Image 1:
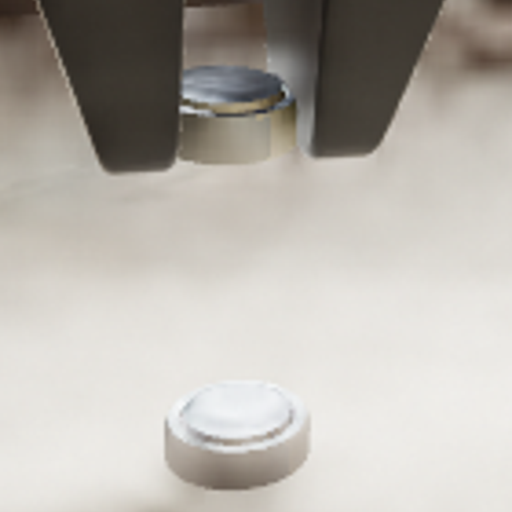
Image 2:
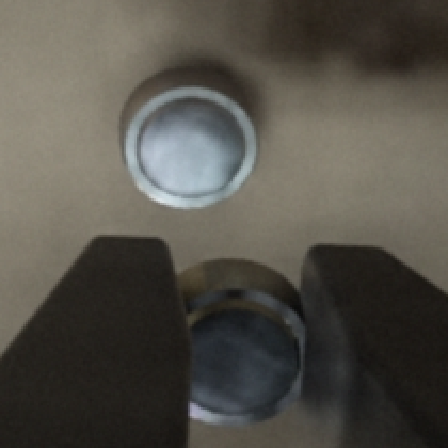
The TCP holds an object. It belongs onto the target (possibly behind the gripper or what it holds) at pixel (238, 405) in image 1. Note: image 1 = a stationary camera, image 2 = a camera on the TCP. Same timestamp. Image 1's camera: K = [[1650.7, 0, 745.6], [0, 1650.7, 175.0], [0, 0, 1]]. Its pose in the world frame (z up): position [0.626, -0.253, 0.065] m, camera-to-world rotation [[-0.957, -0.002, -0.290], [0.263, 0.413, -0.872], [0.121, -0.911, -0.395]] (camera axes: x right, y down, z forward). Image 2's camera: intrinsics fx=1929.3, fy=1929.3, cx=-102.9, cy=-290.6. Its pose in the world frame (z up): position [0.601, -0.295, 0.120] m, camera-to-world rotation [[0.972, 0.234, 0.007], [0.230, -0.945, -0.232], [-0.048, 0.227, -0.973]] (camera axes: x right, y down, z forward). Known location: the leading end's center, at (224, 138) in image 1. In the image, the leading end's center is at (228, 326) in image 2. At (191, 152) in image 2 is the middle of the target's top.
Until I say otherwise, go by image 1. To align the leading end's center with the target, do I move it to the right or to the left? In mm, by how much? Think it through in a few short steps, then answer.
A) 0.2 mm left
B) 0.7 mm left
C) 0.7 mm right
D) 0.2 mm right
Leading end at (224, 138), target at (238, 405)
Gap along the axis ≈ 17.3 mm
Pushed straight on, it lands at (225, 391)
Its miss has a component of 12.2 px to the left
Scale that way ≈ 16.75 px/mm
Offset = 12.2 / 16.75 = 0.7 mm
=> C

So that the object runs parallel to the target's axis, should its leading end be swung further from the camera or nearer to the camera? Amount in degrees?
1 deg further

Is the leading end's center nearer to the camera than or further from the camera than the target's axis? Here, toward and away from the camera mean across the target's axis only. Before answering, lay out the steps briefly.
Image 1: leading end at (224, 138), target at (238, 405)
Image 2: leading end at (228, 326), target at (191, 152)
Let g be the gap along the axis, d the offset away from image 1's camera, and s the offset to the right in image 1
s ≈ -0.7 mm
In image 1 it looks 15.6 mm out along the axis: 0.85 g + 0.53 d = 15.6
In image 2 it looks 9.4 mm out along the axis: 0.45 g + 0.8 d - 0.4 s = 9.4
Solving: g = 17.3 mm, d = 1.7 mm
=> Further
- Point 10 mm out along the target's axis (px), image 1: (237, 262)
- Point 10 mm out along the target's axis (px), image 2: (209, 230)
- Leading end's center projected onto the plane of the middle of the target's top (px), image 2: (196, 179)
